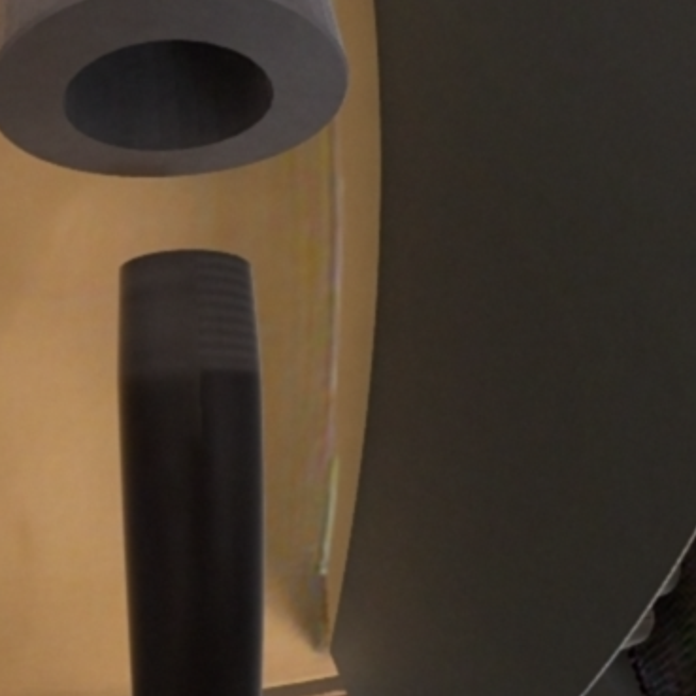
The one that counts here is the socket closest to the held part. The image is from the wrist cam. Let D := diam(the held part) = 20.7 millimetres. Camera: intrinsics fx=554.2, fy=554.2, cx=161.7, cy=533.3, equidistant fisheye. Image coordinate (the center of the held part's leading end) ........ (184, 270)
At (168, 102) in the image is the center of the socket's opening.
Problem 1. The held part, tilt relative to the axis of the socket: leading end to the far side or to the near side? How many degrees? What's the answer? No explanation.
1 degree to the near side
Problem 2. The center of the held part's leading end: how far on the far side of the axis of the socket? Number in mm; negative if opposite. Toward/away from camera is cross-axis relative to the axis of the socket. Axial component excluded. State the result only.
19.8
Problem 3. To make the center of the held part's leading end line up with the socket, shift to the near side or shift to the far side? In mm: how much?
19.8 mm to the near side
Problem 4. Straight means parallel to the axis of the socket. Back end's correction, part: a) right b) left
a
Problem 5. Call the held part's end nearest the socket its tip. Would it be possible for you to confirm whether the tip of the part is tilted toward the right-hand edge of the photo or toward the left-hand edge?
It is tilted toward the right-hand edge.
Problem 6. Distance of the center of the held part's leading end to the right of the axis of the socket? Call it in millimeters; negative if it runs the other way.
0.4
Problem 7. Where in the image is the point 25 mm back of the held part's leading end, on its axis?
(191, 438)
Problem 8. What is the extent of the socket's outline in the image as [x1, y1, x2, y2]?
[63, 40, 272, 150]
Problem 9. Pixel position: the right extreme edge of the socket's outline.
(273, 100)
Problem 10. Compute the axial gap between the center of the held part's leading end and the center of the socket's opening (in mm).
16.6
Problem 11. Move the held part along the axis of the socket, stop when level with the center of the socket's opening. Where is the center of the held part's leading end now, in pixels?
(177, 172)
